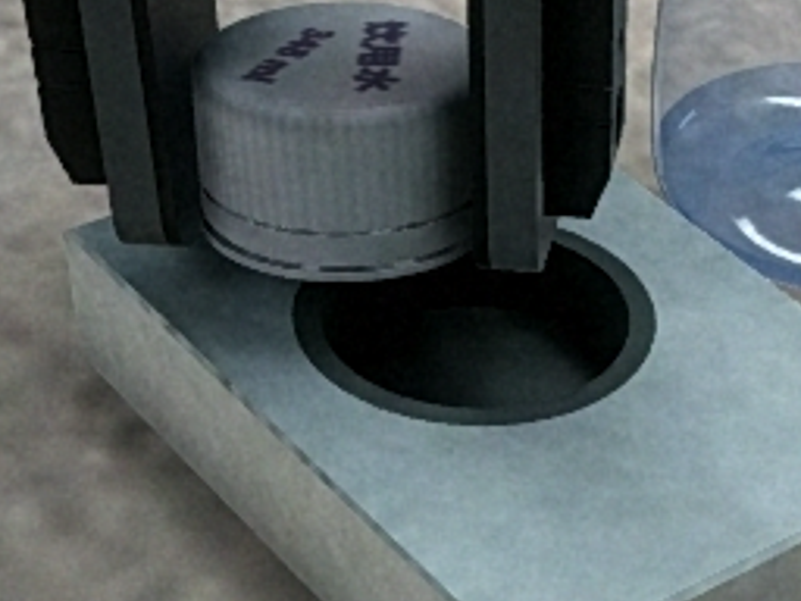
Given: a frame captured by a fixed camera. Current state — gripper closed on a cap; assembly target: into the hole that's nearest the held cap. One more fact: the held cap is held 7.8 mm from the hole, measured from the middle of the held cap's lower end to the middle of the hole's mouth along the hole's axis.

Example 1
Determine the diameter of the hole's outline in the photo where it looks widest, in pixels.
309 px
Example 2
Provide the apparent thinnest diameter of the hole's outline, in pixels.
180 px
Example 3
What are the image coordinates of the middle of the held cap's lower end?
(351, 213)
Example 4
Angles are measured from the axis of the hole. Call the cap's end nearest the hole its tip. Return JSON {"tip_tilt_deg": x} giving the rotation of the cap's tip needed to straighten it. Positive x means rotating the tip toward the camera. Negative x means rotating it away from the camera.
{"tip_tilt_deg": -7}
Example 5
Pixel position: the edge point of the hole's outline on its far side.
(472, 227)
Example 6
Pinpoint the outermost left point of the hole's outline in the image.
(319, 312)
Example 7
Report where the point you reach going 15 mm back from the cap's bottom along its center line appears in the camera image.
(341, 82)
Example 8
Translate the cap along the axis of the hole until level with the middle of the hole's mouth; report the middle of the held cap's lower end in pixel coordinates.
(354, 273)
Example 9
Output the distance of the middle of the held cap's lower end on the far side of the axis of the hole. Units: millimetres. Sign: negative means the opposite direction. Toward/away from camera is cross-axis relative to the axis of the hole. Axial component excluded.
+7
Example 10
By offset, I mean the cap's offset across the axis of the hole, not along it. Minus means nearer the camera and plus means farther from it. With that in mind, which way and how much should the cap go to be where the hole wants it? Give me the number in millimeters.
-7 mm
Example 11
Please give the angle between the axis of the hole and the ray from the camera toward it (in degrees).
54°
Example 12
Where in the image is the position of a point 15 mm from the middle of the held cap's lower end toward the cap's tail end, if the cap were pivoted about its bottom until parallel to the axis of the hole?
(347, 90)
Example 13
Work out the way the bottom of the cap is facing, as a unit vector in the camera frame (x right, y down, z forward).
[-0.06, 0.81, 0.58]
